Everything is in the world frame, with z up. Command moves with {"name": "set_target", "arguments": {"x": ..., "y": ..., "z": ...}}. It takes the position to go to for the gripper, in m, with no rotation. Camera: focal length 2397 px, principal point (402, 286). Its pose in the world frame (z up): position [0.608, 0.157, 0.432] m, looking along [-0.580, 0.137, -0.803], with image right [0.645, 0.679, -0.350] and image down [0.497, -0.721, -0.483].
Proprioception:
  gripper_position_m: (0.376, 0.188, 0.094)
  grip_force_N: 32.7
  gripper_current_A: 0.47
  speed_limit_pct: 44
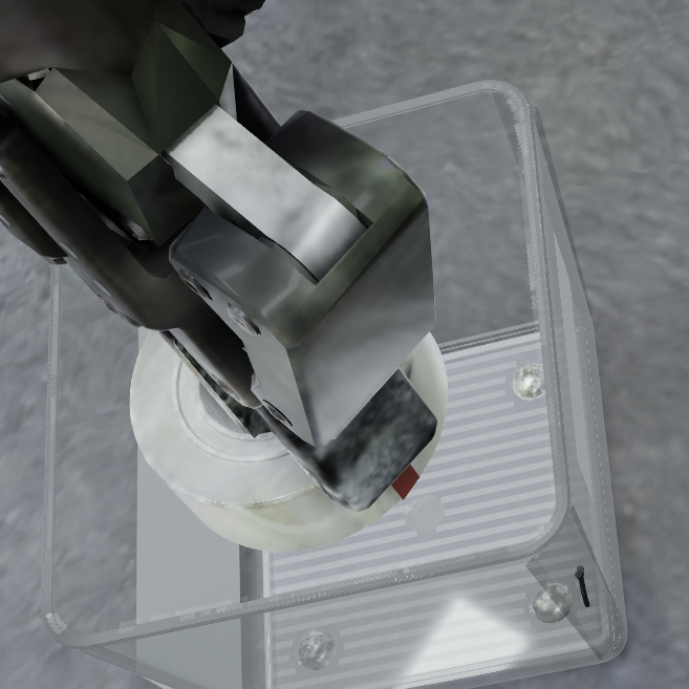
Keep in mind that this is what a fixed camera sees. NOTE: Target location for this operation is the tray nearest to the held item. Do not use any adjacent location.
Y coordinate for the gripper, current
0.188
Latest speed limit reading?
44%
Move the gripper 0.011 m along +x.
{"name": "set_target", "arguments": {"x": 0.387, "y": 0.188, "z": 0.094}}
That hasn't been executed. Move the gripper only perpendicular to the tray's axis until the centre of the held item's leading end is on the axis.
{"name": "set_target", "arguments": {"x": 0.361, "y": 0.195, "z": 0.094}}
